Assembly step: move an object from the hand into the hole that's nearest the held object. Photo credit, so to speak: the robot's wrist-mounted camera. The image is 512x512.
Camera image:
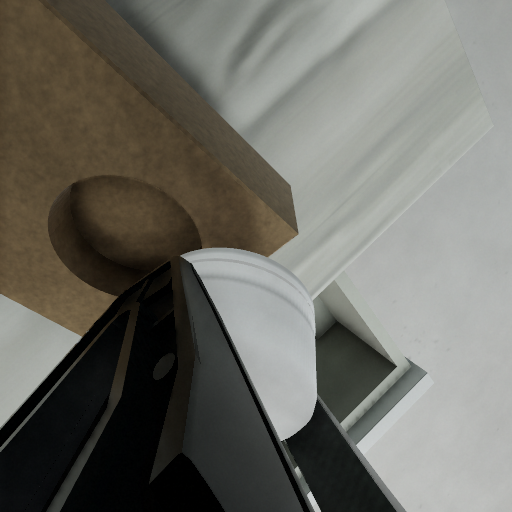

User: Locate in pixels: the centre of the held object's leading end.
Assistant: [231, 310]

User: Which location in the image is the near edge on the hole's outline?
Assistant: [137, 179]

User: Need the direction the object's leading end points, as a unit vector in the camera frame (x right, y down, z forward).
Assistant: [0.11, -0.65, 0.75]

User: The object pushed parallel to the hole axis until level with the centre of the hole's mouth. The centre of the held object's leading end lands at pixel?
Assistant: [236, 250]

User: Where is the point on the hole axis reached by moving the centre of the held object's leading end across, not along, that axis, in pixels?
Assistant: [97, 303]

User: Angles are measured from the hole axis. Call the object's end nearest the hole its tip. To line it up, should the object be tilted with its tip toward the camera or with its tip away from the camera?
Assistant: Tilt it 6° with its tip away from the camera.

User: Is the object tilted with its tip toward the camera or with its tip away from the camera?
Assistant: It's tilted 6° with its tip toward the camera.

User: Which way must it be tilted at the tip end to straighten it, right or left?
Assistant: left

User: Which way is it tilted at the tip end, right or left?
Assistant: right

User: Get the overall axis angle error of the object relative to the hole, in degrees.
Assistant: 7°
